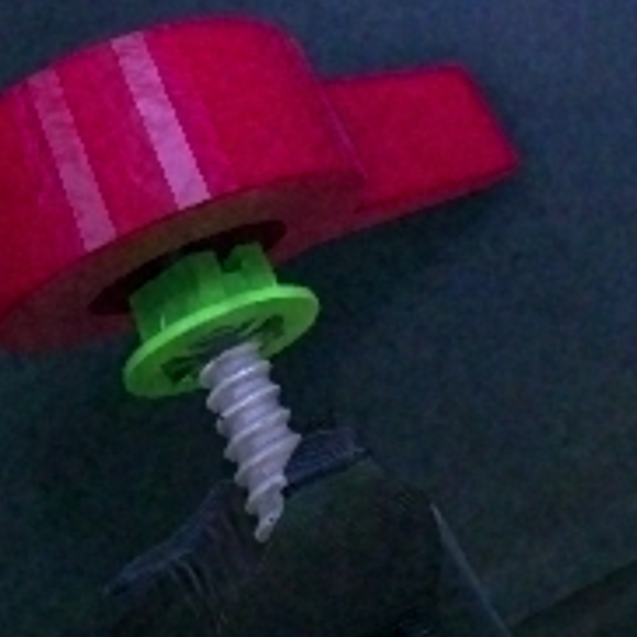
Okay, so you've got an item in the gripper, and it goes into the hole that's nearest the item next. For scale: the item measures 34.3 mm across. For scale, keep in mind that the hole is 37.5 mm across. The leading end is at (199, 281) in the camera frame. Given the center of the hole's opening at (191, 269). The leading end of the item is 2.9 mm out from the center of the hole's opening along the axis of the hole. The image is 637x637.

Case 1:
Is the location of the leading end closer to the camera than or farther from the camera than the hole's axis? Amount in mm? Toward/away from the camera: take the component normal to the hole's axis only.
Hard to tell from this view: probably between 5.0 mm closer and 7.0 mm farther. A closer look or another angle would help.
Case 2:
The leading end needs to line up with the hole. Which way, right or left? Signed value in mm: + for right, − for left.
-0.6
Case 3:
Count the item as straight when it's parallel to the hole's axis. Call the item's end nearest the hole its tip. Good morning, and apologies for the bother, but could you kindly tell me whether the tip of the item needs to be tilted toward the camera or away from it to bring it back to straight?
Toward
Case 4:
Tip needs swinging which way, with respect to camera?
Toward the camera.
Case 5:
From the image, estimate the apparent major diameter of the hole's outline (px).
215
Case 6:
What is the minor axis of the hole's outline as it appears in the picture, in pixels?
46
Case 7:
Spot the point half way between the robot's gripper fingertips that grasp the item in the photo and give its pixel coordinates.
(290, 469)
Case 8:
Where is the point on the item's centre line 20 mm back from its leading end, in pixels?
(242, 390)
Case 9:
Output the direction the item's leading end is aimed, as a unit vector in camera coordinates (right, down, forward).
[-0.39, -0.77, 0.50]
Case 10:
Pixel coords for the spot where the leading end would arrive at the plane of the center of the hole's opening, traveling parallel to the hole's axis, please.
(193, 266)
